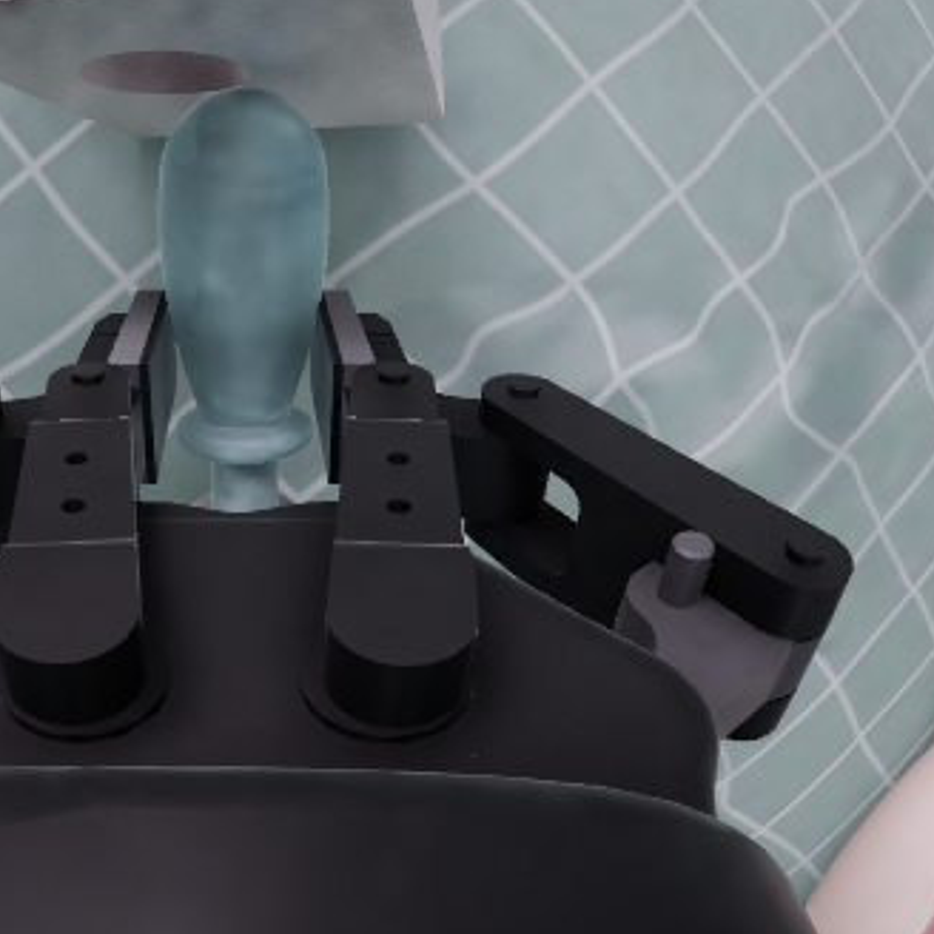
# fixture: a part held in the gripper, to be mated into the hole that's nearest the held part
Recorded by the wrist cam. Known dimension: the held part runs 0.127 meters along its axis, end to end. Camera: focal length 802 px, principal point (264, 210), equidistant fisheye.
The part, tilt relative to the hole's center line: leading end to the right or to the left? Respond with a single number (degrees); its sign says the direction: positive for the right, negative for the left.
-1
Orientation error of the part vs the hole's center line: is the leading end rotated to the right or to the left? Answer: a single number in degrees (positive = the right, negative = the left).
-1
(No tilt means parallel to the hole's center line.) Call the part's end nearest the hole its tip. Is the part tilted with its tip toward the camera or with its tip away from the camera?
It's tilted 9° with its tip toward the camera.
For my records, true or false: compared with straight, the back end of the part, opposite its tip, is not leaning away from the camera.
False
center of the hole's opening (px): (163, 74)
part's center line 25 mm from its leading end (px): (243, 221)
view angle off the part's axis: 85 degrees
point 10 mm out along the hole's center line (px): (162, 126)
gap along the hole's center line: 2 mm
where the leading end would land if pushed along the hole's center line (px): (243, 74)
